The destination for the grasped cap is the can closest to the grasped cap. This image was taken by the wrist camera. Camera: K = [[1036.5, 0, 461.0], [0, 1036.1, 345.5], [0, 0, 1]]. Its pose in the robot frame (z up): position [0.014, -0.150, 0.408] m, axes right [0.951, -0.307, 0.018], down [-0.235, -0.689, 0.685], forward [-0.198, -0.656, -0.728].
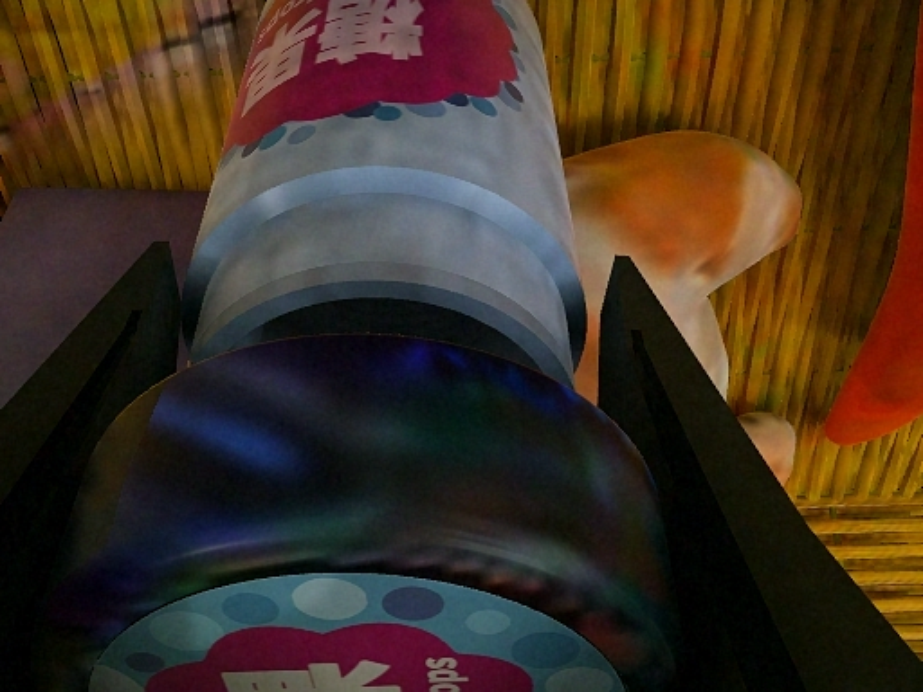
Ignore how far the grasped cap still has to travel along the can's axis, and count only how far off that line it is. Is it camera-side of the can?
Yes.
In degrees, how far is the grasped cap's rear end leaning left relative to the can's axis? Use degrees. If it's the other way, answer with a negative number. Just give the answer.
1
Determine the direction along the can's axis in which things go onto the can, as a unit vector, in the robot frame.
[0.00, 0.00, -1.00]
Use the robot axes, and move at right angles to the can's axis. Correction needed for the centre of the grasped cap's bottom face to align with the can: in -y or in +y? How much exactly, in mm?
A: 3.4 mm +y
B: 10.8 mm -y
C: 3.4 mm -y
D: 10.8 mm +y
C
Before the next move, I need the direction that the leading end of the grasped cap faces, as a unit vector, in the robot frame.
[0.01, -0.01, -1.00]
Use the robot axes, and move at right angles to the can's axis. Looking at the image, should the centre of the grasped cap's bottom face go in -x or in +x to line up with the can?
-x
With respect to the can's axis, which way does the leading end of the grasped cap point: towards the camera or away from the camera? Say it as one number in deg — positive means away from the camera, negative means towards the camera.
0
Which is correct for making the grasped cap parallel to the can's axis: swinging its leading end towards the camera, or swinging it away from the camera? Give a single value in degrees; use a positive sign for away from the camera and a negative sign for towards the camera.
0
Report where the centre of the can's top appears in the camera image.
(380, 433)
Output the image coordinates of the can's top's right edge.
(579, 442)
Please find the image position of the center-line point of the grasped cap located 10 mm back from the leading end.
(367, 640)
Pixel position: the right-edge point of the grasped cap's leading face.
(653, 552)
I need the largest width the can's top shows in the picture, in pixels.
403
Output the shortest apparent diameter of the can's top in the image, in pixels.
270
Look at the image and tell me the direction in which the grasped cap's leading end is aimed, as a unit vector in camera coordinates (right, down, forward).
[0.00, -0.68, 0.73]
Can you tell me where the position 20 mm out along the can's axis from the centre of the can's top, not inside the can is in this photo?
(371, 605)
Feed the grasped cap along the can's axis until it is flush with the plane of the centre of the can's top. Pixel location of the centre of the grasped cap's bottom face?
(381, 407)
